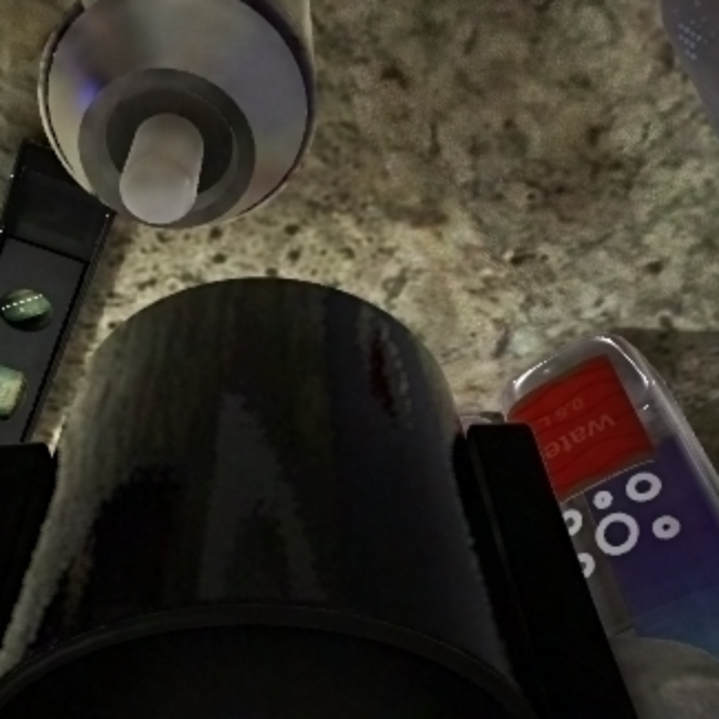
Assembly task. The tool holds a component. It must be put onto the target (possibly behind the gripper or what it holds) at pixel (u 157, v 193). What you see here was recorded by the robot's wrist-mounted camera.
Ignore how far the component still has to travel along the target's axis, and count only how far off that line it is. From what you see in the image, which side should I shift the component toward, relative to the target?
The left
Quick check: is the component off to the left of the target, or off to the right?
It's off to the right.
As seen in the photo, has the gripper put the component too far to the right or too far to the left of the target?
It has put it too far to the right.
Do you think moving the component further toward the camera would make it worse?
No
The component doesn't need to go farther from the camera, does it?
No, it doesn't.
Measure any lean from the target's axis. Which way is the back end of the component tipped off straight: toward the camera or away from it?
The back end is tipped toward the camera.
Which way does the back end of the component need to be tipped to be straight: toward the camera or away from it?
The back end needs to be tipped away from the camera.
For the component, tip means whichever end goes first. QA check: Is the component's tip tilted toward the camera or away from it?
The tip is tilted 6° away from the camera.
